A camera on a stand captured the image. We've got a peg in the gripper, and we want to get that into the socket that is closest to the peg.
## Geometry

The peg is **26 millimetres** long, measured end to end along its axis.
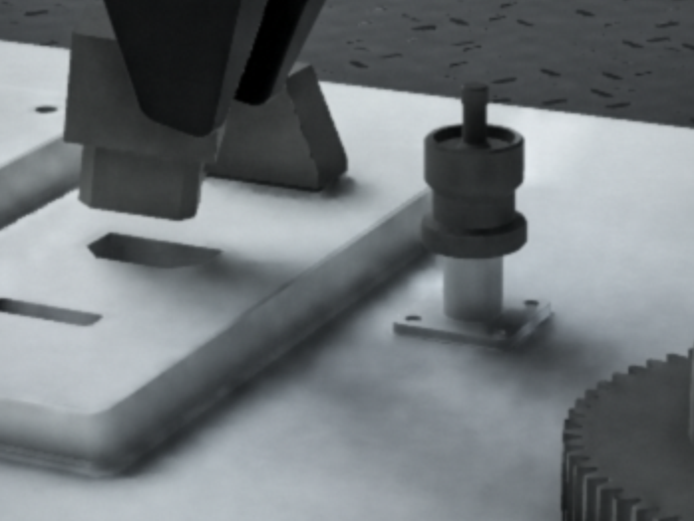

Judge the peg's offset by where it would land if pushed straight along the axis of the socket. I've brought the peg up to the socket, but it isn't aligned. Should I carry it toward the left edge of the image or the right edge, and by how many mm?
The right edge, 1 mm
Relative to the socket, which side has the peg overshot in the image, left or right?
Left
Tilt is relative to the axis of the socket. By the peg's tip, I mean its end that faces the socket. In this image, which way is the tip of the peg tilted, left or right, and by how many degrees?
Left, 7 degrees
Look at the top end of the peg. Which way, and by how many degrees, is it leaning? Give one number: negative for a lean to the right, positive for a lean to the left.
-7°
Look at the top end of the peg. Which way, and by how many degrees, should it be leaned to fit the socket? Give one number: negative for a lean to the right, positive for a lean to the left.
+7°
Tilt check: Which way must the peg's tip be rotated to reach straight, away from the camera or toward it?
The tip must be rotated 6° toward the camera.
